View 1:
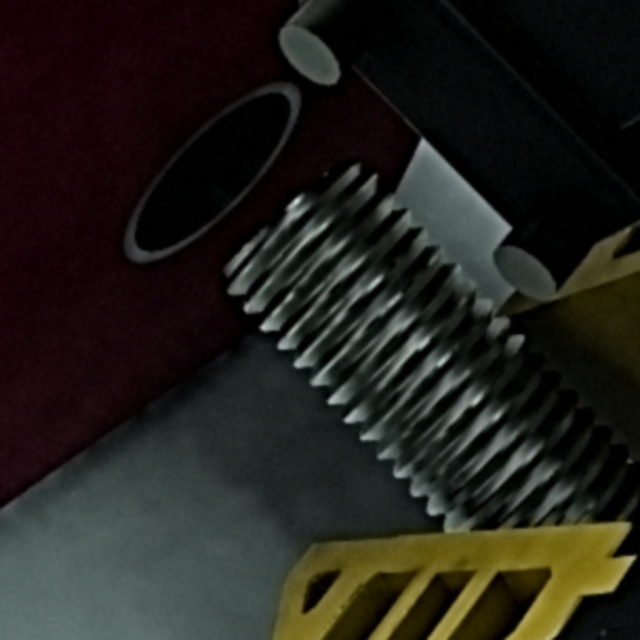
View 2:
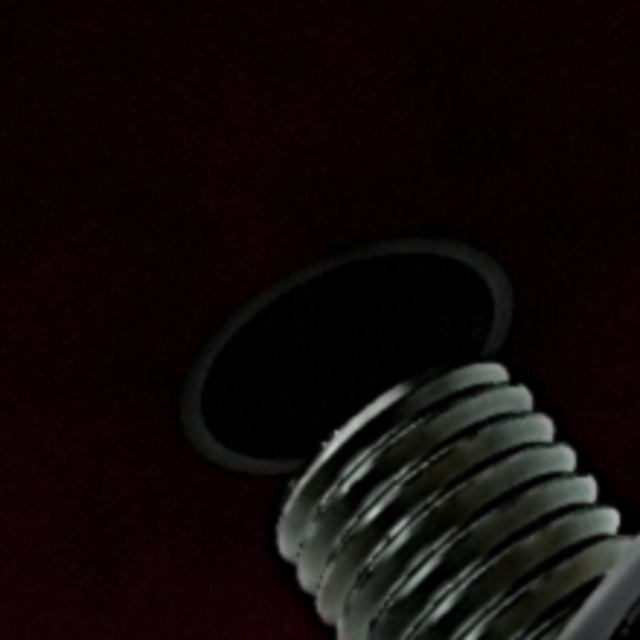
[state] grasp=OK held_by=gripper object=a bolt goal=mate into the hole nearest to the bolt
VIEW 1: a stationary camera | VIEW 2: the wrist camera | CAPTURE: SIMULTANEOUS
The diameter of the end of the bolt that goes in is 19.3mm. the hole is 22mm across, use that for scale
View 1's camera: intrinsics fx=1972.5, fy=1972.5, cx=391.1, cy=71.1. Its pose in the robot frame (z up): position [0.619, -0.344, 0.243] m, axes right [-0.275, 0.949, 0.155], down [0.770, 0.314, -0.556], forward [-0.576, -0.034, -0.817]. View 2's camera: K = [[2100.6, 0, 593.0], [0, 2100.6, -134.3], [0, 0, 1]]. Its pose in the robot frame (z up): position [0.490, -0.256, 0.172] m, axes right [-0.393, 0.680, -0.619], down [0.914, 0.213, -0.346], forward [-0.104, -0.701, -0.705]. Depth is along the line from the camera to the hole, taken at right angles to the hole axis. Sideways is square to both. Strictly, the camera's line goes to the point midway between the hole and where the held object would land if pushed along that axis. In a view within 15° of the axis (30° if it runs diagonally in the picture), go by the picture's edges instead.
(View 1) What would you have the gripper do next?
Tilt the bolt's back end 4° toward the top of the picture and 14° toward the viewer, pivoting on its leading end. Move the bolt 2 mm toward the bottom of the picture and 1 mm away from the viewer. Then slide it straight in.
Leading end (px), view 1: (285, 212)
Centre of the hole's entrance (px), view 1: (214, 173)
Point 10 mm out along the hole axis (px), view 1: (280, 236)
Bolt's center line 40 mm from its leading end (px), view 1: (551, 503)
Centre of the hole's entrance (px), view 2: (351, 360)
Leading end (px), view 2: (385, 444)
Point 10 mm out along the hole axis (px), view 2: (400, 474)
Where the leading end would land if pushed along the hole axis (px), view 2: (341, 341)
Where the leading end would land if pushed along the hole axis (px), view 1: (225, 154)
